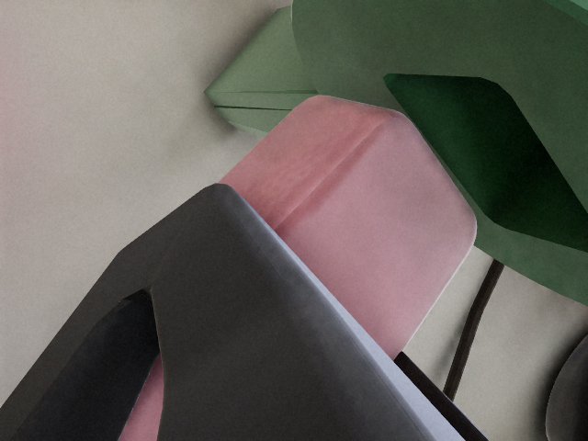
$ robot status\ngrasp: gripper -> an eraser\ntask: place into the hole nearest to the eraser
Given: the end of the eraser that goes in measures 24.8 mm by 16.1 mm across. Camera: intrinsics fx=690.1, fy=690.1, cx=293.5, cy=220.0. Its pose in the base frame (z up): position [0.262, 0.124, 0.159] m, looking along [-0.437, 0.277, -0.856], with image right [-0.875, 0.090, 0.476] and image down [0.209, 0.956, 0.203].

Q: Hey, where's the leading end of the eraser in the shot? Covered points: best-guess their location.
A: (403,151)
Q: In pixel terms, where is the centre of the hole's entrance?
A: (495,165)
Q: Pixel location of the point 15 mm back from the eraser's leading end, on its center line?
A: (322,251)
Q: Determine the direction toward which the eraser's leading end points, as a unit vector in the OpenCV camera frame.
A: [0.63, -0.76, 0.16]
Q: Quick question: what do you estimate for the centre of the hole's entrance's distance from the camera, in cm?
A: 7.9 cm
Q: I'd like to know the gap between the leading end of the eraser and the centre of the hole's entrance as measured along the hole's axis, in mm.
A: 4 mm
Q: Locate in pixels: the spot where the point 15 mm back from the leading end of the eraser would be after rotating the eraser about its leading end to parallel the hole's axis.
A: (323,251)
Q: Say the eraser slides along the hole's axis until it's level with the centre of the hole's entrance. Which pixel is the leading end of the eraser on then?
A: (422,128)
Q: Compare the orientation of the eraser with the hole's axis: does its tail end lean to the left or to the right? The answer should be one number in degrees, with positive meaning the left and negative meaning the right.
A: 0
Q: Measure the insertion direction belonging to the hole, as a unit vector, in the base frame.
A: [-0.78, -0.62, 0.00]
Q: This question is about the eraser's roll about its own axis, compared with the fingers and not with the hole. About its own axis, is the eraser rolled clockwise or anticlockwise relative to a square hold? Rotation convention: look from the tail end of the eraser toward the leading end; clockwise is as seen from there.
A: clockwise
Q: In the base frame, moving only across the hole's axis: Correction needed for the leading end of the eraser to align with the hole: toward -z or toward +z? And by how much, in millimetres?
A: +z, 8 mm
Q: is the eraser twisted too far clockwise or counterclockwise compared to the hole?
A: clockwise
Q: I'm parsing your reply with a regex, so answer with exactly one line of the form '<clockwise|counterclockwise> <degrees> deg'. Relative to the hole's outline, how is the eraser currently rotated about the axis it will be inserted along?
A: clockwise 5 deg
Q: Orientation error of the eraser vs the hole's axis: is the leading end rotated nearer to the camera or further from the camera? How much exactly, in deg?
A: nearer, 1 deg
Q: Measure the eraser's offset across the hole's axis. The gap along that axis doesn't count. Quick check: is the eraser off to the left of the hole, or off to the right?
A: It's off to the left.
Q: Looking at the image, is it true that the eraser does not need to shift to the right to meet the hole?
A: No
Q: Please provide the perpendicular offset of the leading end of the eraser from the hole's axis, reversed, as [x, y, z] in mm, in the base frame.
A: [-3.1, 3.8, 8.4]
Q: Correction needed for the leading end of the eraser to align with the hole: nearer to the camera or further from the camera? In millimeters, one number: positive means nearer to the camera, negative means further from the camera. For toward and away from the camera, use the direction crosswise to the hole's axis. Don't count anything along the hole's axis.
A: 4
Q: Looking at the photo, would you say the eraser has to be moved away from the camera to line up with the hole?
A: No
